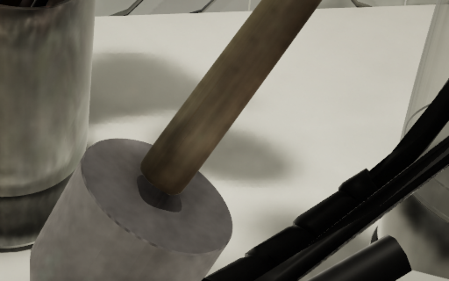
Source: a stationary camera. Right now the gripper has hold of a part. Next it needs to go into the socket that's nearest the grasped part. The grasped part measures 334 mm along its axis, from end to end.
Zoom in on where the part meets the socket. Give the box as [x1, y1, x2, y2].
[50, 41, 290, 281]
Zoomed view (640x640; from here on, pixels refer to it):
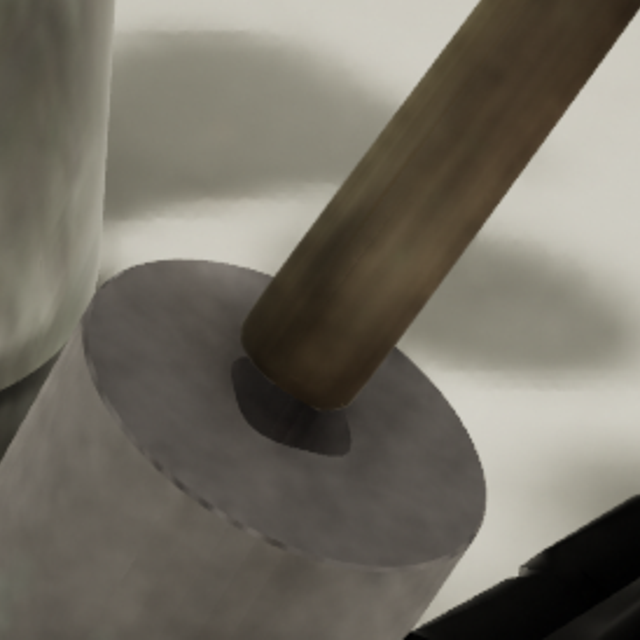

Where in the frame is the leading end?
(282, 380)

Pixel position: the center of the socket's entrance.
(291, 406)

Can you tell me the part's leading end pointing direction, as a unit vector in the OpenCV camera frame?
[-0.59, 0.79, 0.12]

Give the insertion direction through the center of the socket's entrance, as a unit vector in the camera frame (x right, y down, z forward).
[-0.48, 0.75, 0.46]

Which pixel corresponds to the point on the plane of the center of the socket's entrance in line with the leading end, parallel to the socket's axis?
(272, 396)

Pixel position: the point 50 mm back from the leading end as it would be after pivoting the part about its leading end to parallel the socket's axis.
(440, 123)

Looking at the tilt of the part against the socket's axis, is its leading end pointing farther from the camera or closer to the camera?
closer

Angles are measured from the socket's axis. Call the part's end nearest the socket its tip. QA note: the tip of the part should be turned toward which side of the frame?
Right

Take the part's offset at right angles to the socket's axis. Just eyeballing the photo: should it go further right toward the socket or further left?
It should go further right.

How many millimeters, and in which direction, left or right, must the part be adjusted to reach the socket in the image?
3.1 mm, right

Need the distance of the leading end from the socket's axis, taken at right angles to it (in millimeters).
3.2 mm
